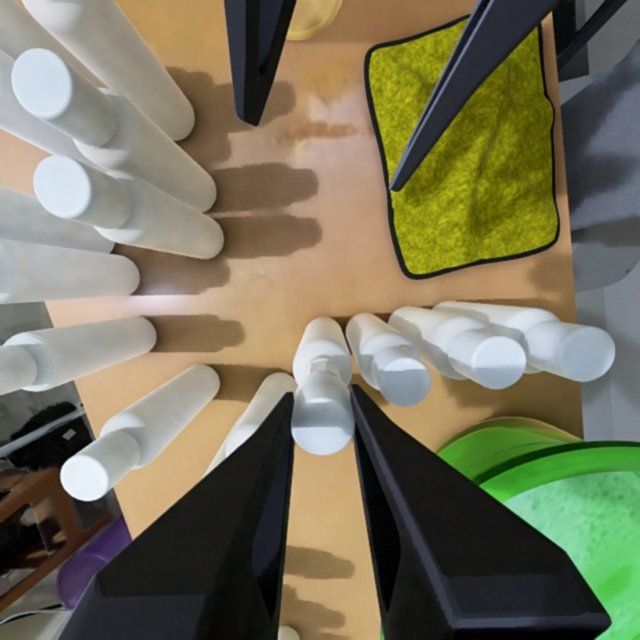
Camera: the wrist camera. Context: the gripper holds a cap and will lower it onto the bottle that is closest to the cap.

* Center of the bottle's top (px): (322,388)
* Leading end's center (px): (322,397)
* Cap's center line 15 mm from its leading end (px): (322,416)
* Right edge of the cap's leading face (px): (349,398)
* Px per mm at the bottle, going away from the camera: 2.0
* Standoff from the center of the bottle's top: 6.6 mm

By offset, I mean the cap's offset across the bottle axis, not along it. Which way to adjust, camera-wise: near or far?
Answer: Near.

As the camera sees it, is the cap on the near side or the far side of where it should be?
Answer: the far side

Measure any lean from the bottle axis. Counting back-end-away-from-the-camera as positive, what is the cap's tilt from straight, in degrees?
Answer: 4.6 degrees

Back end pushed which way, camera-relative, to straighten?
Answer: Toward the camera.
